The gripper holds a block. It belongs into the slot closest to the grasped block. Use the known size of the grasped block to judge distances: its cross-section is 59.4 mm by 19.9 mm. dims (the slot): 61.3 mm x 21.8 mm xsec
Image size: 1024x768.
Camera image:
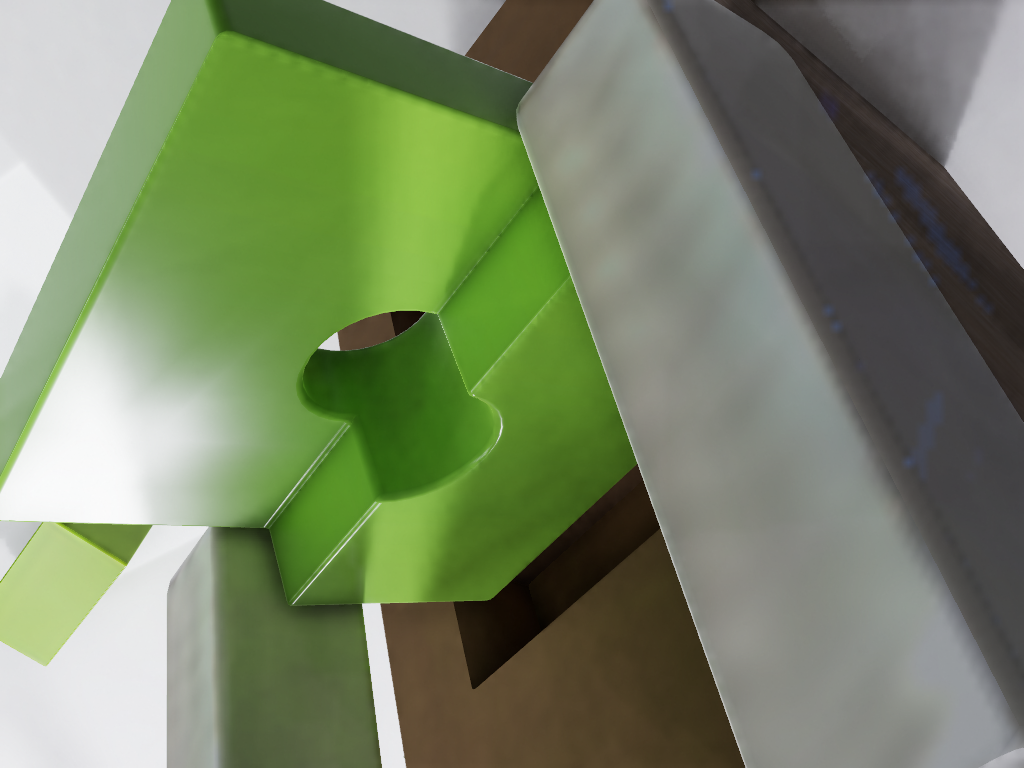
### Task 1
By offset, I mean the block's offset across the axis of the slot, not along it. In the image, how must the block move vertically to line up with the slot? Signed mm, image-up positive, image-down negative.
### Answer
-10.1 mm
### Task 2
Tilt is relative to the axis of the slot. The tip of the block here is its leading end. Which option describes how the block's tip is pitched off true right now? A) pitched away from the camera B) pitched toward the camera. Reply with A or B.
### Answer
A
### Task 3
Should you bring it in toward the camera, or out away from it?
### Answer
Out away from it
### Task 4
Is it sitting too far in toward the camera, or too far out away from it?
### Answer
Too far in toward the camera
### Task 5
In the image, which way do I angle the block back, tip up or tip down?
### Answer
Tip down
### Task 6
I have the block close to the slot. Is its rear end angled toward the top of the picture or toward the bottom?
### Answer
Bottom
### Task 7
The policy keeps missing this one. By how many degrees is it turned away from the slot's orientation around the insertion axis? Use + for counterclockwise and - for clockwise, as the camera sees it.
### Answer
-4°
